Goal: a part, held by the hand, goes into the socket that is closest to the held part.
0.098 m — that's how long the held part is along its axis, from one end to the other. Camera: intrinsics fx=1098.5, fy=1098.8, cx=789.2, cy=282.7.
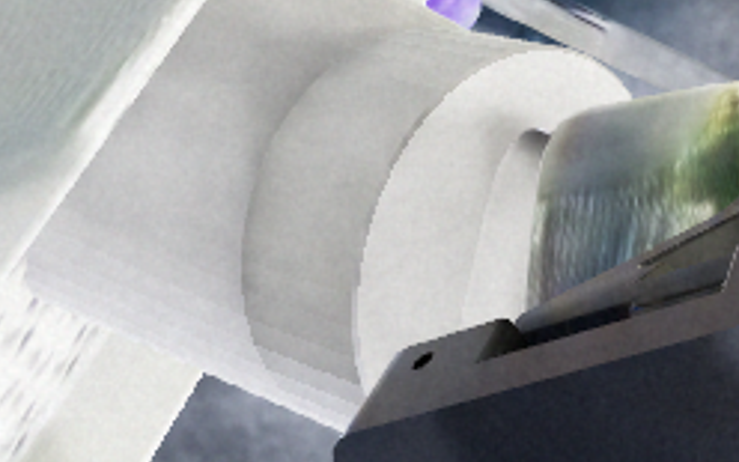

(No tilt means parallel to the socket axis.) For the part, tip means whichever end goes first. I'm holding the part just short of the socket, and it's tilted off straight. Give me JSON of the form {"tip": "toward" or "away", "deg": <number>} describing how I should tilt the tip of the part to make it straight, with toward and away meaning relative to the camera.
{"tip": "toward", "deg": 21}
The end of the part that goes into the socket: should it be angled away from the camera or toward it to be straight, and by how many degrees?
Toward the camera, 21°
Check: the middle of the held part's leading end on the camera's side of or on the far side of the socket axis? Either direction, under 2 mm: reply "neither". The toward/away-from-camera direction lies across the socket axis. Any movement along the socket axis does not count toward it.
neither
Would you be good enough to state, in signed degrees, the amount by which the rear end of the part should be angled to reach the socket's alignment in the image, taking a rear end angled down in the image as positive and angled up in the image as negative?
+8°
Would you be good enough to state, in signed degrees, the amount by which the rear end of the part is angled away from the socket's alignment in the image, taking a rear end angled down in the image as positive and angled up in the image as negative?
-8°
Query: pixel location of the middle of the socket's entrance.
(533, 266)
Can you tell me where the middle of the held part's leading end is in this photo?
(596, 251)
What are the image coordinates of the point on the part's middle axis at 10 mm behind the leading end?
(621, 252)
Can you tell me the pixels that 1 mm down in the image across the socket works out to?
4.2
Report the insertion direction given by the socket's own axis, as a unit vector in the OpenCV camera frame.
[-0.86, -0.23, 0.45]
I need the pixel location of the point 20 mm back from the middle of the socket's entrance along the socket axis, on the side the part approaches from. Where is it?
(600, 286)
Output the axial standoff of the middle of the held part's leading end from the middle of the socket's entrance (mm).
16
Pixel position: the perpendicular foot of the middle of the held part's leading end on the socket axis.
(587, 282)
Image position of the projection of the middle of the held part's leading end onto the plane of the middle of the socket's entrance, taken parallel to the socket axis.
(542, 237)
